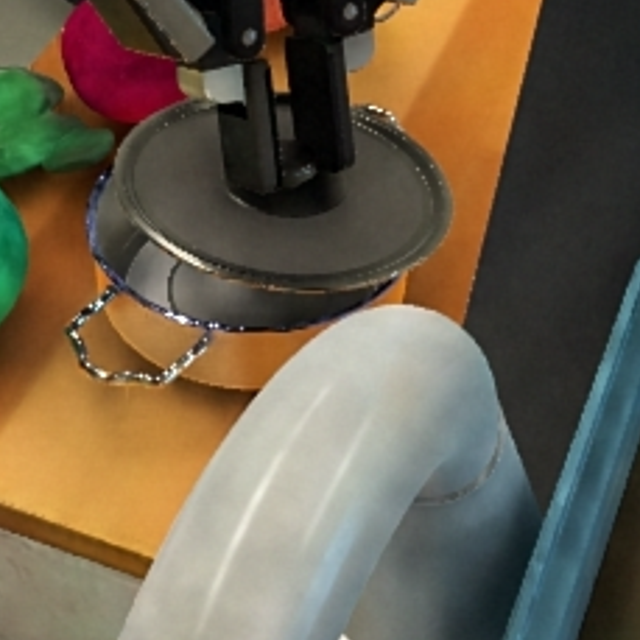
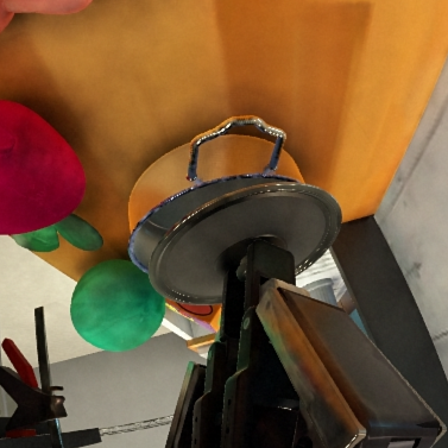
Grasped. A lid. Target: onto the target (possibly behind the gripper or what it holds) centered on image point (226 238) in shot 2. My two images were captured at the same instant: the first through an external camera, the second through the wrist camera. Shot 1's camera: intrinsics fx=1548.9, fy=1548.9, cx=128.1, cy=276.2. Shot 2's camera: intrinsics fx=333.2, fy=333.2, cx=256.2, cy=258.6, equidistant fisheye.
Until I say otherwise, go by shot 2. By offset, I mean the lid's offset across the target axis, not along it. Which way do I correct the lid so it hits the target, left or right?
left
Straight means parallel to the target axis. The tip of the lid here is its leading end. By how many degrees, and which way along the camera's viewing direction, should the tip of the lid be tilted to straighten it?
6° toward the camera
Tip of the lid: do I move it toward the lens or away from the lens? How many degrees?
Toward the lens, 6°
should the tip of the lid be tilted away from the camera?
no
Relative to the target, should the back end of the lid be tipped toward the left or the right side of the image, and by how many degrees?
Toward the left side, 3 degrees
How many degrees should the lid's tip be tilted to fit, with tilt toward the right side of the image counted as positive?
3°
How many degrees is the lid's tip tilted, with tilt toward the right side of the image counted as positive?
-3°
